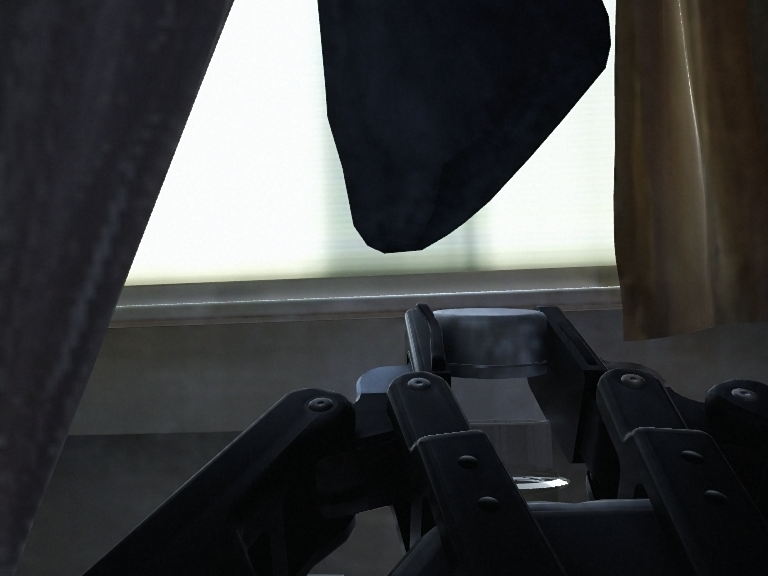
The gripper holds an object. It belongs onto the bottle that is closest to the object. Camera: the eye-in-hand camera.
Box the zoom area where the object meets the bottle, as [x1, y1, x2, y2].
[350, 290, 590, 530]
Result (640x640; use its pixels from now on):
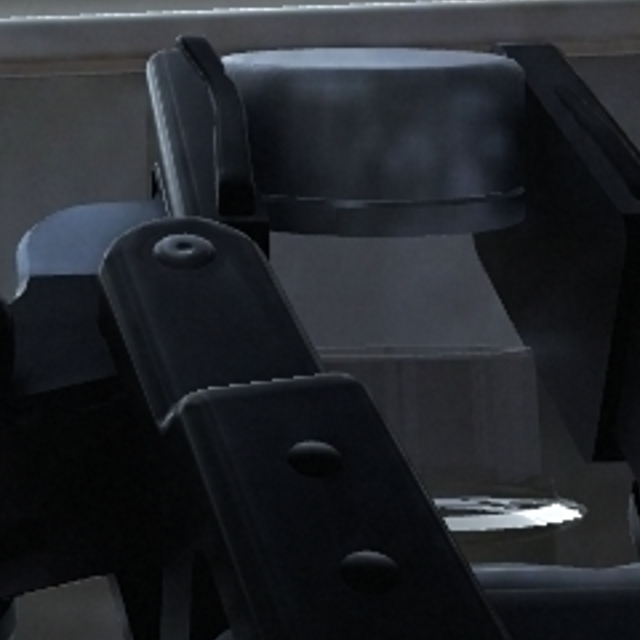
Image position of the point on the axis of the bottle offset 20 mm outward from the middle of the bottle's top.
(388, 121)
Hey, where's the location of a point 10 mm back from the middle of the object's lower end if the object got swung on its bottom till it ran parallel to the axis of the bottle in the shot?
(360, 102)
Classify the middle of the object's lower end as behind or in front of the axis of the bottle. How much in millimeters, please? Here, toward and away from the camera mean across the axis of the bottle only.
Hard to tell from this view: probably between 1.0 mm in front and 21.0 mm behind. I'd look again from closer, or from another side.
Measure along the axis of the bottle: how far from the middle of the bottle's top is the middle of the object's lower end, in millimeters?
12.1 mm
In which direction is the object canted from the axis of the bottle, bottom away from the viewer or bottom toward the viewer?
Away
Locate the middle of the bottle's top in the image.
(398, 350)
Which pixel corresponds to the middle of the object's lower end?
(364, 212)
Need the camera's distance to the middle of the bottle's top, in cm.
16.3 cm
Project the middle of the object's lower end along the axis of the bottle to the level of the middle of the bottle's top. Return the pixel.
(370, 348)
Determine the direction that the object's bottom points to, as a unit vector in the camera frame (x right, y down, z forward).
[0.01, 1.00, 0.03]
